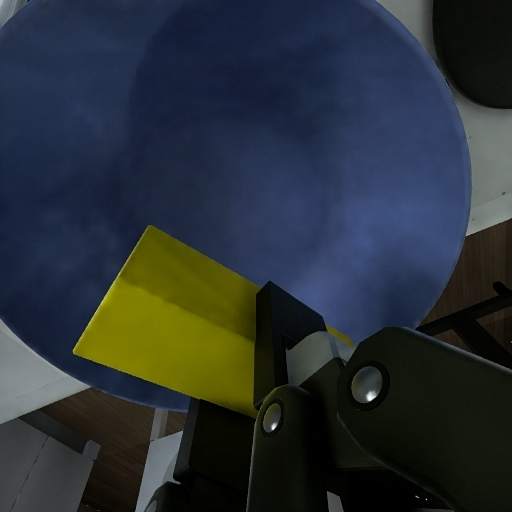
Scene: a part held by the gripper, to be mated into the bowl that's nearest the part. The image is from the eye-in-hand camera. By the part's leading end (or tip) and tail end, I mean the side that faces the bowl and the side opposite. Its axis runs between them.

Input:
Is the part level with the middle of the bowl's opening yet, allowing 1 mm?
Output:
no
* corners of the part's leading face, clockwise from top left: (149, 223), (350, 337), (305, 376), (110, 286)

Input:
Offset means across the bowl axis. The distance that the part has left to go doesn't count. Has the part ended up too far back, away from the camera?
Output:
Yes
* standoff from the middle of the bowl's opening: 10.2 mm
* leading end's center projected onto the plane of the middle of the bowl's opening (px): (241, 295)
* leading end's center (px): (242, 314)
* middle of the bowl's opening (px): (229, 278)
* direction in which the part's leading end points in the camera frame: [-0.08, -0.50, 0.86]
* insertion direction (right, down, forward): [-0.08, -0.52, 0.85]

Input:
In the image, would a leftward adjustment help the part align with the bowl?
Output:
Yes
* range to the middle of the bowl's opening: 10.5 cm
